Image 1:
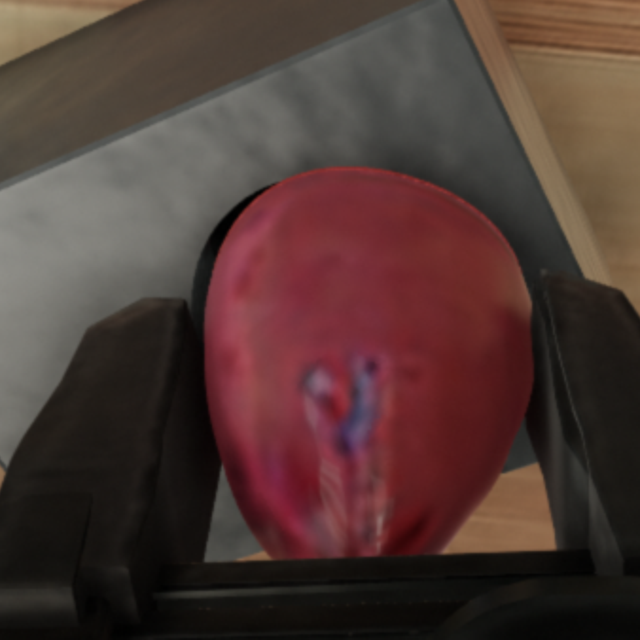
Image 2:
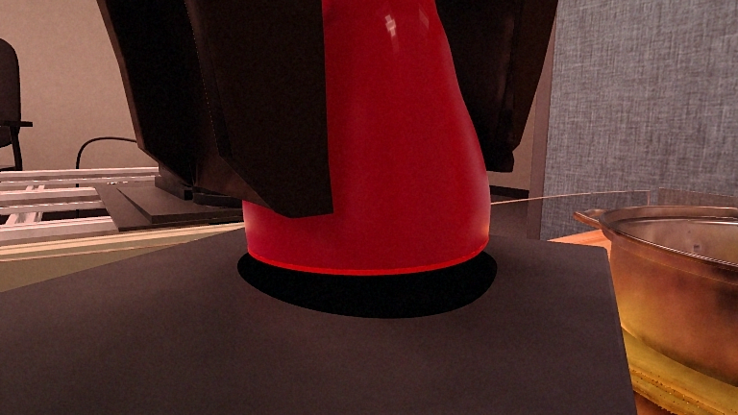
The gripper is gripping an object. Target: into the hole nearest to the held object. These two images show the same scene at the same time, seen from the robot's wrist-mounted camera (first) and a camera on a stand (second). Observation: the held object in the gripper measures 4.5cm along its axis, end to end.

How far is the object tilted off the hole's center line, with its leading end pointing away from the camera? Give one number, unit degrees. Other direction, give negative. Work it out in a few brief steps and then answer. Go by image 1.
If it were straight, the object would be seen about 36° from end-on
It's seen about 32° from end-on
Its tail end leans 36 - 32 = 4° towards the camera, so its leading end points away from the camera
Answer: 4

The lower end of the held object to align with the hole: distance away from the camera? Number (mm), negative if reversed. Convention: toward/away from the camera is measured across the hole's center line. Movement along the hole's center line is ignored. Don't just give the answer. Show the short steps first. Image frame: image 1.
Image 1: leading end at [357, 314], hole at [341, 315]
Image 2: leading end at [371, 241], hole at [370, 262]
Let g be the gap along the axis, d the offset away from image 1's camera, and s the offset to the right in image 1
s ≈ 2.1 mm
In image 1 it looks -0.2 mm out along the axis: 0.6 g + 0.8 d - 0.01 s = -0.2
In image 2 it looks 3.5 mm out along the axis: 0.96 g - 0.21 d + 0.19 s = 3.5
Solving: g = 2.7 mm, d = -2.3 mm
Answer: 2.3

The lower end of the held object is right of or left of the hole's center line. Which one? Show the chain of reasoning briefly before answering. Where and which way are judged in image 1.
Leading end at [357, 314], hole at [341, 315]
Gap along the axis ≈ 2.7 mm
Pushed straight in, it lands at [357, 301]
Its miss has a component of 15.7 px right
Scale that way ≈ 7.61 px/mm
Offset = 15.7 / 7.61 = 2.1 mm
Answer: Right
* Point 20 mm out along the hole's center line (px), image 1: [343, 414]
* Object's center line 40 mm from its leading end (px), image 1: [360, 516]
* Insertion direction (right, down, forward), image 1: [0.07, -0.52, 0.85]
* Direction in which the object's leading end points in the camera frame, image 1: [0.09, -0.46, 0.89]
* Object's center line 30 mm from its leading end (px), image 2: [363, 56]
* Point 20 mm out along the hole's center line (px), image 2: [372, 137]
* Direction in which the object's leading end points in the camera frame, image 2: [0.04, 0.99, 0.11]
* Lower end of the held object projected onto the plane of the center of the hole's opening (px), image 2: [371, 257]

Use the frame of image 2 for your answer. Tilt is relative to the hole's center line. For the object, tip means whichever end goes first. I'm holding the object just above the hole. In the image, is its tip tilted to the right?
Yes

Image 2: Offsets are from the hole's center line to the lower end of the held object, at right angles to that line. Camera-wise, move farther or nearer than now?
Nearer
